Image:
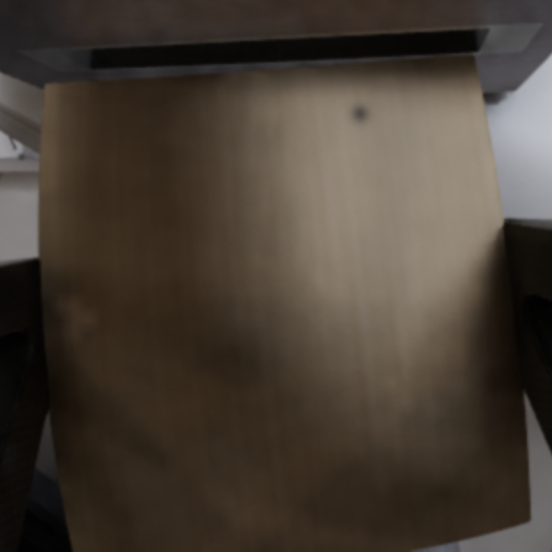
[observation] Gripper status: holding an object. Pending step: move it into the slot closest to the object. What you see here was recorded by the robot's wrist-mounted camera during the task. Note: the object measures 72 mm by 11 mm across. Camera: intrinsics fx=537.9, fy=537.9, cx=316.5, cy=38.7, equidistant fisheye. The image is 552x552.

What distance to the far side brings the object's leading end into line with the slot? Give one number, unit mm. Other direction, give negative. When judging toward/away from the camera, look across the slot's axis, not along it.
-0.9
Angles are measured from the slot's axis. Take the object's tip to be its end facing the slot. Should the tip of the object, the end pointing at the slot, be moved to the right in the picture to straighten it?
Yes
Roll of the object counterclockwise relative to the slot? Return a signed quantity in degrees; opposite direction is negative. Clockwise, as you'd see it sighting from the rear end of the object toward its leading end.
-10.7
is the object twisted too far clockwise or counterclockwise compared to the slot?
clockwise
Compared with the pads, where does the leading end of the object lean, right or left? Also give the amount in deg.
0.0°
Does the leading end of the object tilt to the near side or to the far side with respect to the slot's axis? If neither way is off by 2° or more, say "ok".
Far side
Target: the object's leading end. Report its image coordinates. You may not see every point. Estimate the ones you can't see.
[257, 80]
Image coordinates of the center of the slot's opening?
[260, 52]
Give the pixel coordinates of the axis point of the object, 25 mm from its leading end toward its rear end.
[268, 232]
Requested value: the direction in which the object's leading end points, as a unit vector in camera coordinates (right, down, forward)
[-0.09, -0.91, 0.40]
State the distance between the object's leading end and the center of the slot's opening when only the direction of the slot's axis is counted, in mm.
4.7 mm
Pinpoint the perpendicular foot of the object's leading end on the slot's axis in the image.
[260, 79]
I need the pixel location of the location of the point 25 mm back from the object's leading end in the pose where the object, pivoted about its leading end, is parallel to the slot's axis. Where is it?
[256, 232]
